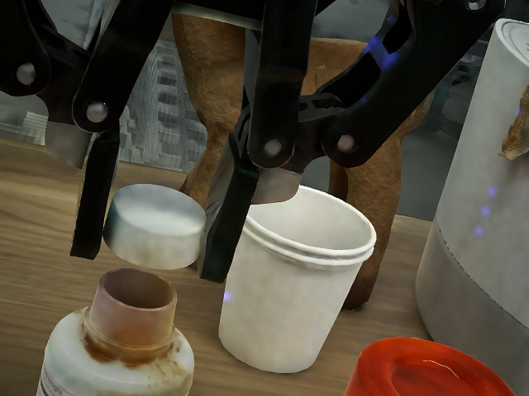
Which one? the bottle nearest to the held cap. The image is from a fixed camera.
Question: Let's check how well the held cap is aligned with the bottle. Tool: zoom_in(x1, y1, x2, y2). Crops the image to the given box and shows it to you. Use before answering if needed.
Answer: zoom_in(40, 180, 210, 350)
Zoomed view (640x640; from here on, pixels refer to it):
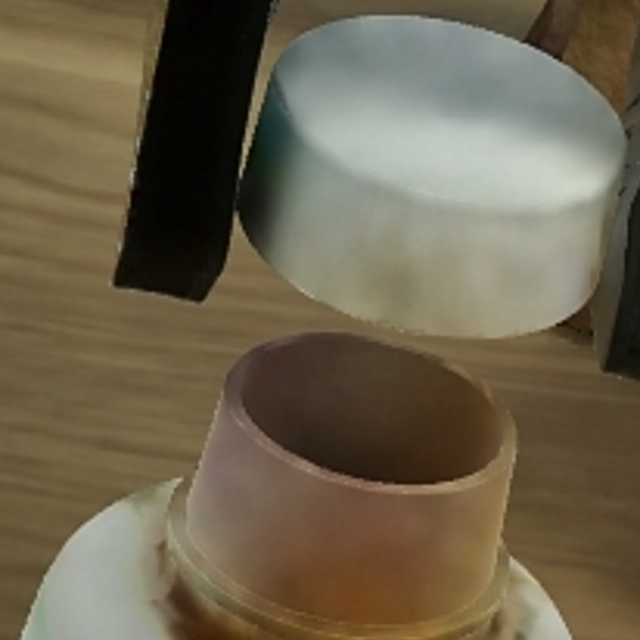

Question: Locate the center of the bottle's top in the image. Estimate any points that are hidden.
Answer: (373, 409)

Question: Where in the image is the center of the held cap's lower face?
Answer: (417, 238)

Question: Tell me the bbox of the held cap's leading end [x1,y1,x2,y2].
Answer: [234, 140, 597, 344]

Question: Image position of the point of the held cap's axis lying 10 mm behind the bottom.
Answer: (447, 122)

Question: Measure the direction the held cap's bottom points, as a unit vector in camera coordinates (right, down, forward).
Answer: [-0.27, 0.86, 0.44]

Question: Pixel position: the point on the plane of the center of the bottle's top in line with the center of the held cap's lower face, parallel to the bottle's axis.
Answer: (378, 397)

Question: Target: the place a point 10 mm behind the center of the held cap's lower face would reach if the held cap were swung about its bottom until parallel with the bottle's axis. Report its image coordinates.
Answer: (447, 119)

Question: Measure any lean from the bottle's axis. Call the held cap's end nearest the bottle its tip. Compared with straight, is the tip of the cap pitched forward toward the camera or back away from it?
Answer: The tip is pitched back away from the camera.

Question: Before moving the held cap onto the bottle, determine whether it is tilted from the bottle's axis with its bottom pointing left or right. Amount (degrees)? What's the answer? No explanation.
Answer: 0 degrees

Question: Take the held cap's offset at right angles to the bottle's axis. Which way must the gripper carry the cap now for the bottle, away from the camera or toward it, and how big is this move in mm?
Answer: Toward the camera, 1.8 mm.

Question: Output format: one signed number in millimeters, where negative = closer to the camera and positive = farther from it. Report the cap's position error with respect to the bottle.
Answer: 1.8
